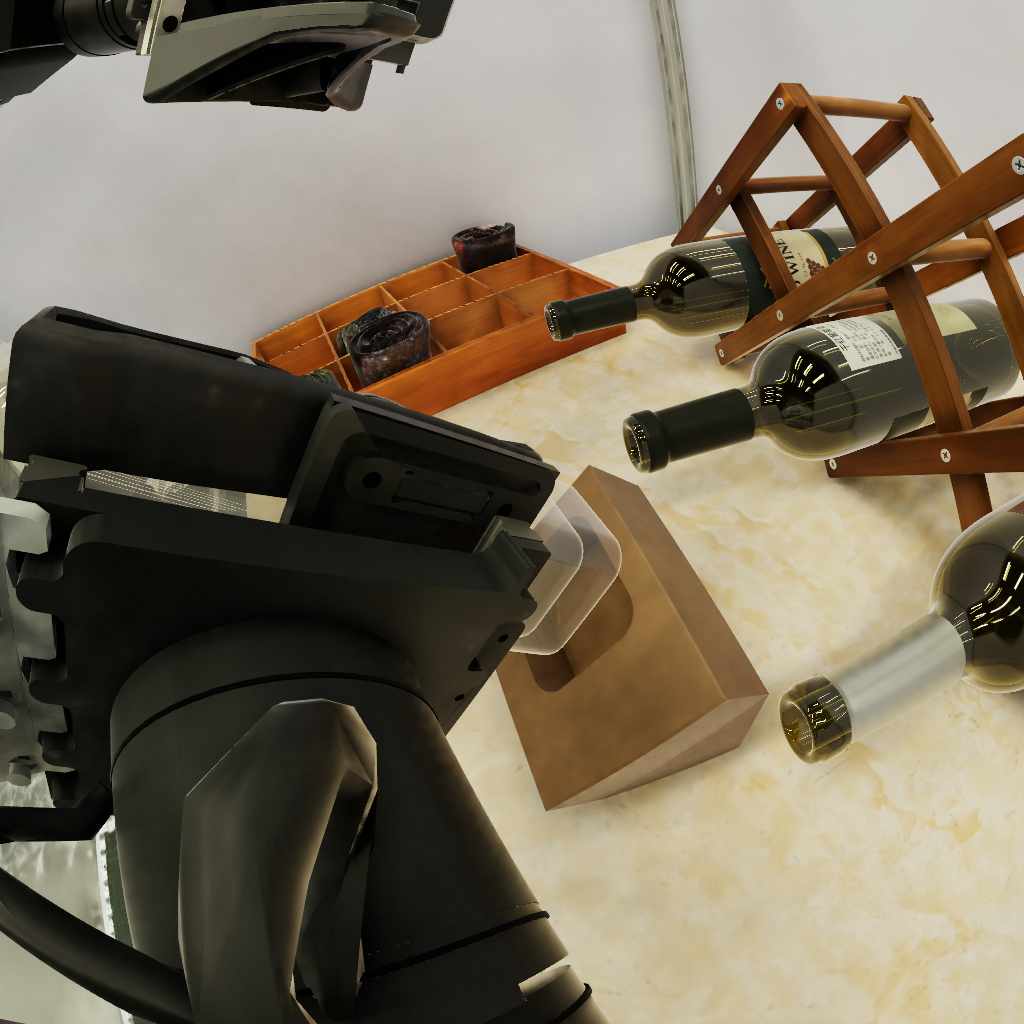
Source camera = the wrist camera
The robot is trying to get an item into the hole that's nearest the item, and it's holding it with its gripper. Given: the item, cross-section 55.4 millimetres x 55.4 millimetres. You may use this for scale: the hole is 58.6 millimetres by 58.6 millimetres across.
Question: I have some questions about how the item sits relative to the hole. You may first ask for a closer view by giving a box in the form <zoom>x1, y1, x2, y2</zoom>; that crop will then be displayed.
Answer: <zoom>420, 330, 850, 760</zoom>
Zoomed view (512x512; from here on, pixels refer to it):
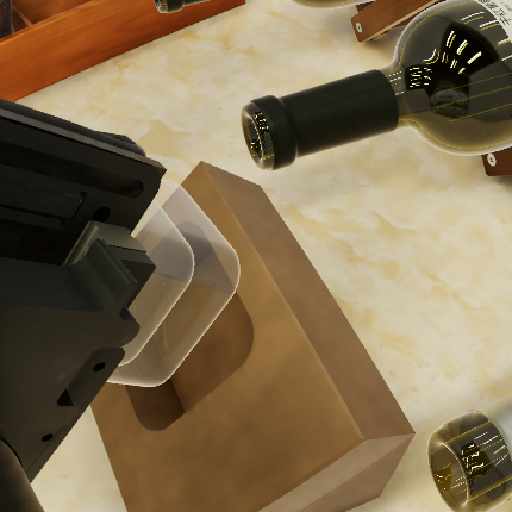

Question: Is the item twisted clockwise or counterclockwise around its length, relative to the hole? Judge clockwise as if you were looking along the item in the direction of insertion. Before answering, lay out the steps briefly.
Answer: Across its leading end, its midline runs from x=129, y=340 to x=212, y=222
Matched to the hole, that would run from x=125, y=331 to x=218, y=231
So it's rolled about 10° counterclockwise
Answer: counterclockwise

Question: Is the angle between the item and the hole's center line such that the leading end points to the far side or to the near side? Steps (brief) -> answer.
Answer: If it were straight, the item would be seen about 46° from end-on
It's seen about 50° from end-on
Its rear end leans 50 - 46 = 4° to the far side, so its leading end points to the near side
Answer: near side

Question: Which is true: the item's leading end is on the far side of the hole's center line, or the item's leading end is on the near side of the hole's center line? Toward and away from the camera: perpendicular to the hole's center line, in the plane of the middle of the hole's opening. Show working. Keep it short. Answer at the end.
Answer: Leading end at x=169, y=284, hole at x=169, y=326
Gap along the axis ≈ 5.3 mm
Pushed straight in, it lands at x=180, y=286
Its miss has a component of 3.5 px to the near side
Scale that way ≈ 2.06 px/mm
Offset = 3.5 / 2.06 = 1.7 mm
Answer: near side

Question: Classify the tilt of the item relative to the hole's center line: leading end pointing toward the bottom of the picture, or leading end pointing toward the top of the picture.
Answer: down
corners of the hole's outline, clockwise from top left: x=190, y=207, x=265, y=345, x=146, y=443, x=96, y=311
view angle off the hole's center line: 46°
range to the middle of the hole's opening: 21.3 cm
